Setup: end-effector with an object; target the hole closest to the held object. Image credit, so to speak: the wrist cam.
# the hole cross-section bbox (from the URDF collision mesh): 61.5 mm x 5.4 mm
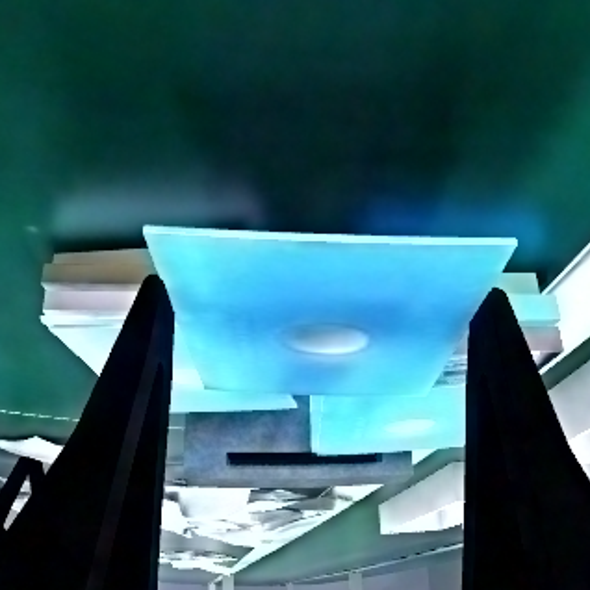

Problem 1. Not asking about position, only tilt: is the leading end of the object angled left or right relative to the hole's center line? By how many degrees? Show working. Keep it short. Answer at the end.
Leading end at (315,393)
50 mm back along its center line: (322,324)
If it were straight, that would be at (331,320)
The difference has a component of 8.8 px left
At about 5.13 px/mm, that's 8.8 / 5.13 = 1.7 mm
Its tail end leans asin(1.7 / 50) = 2° that way, so its leading end points right
Final answer: 2° right

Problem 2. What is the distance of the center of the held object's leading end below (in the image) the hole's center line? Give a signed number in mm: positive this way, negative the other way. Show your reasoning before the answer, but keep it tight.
Leading end at (315,393), hole at (304,458)
Gap along the axis ≈ 102.0 mm
Pushed straight in, it lands at (299,465)
Its miss has a component of 7.0 px down in the image
Scale that way ≈ 2.42 px/mm
Offset = 7.0 / 2.42 = 2.9 mm
Final answer: 2.9

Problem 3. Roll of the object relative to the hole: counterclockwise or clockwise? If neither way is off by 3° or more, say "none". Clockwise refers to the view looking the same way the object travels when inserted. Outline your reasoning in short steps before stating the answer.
Across its leading end, its midline runs from (204,387) to (426,394)
Matched to the hole, that would run from (204,394) to (425,388)
So it's rolled about 4° clockwise
Final answer: Clockwise

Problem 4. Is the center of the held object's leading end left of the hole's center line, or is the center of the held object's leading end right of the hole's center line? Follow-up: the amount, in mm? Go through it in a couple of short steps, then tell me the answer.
Leading end at (315,393), hole at (304,458)
Gap along the axis ≈ 102.0 mm
Pushed straight in, it lands at (299,465)
Its miss has a component of 5.1 px left
Scale that way ≈ 2.57 px/mm
Offset = 5.1 / 2.57 = 2.0 mm
Final answer: 2.0 mm left

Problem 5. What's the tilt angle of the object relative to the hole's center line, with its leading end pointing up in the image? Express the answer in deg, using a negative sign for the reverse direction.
1
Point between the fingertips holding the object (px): (325,294)
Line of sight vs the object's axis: 16°
